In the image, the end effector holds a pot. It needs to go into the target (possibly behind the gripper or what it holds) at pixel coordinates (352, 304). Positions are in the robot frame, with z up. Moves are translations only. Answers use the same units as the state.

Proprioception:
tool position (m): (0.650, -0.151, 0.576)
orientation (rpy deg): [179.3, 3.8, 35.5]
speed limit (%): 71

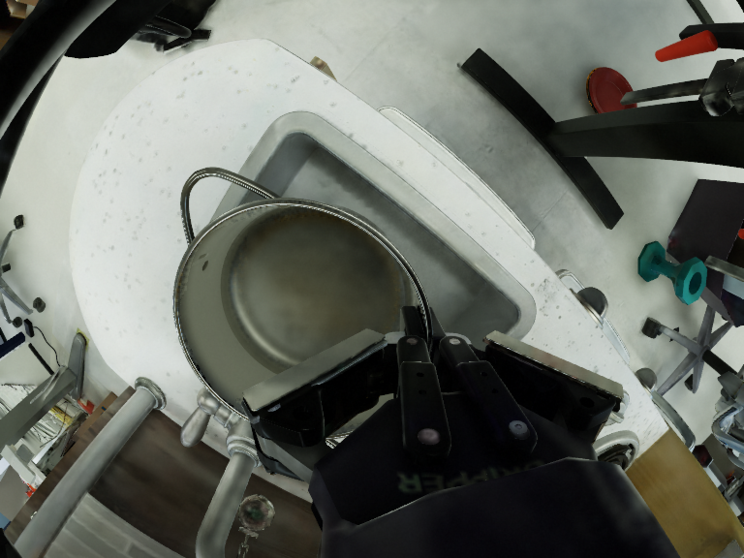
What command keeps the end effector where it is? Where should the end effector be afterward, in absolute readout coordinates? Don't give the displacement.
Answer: (0.650, -0.151, 0.576)
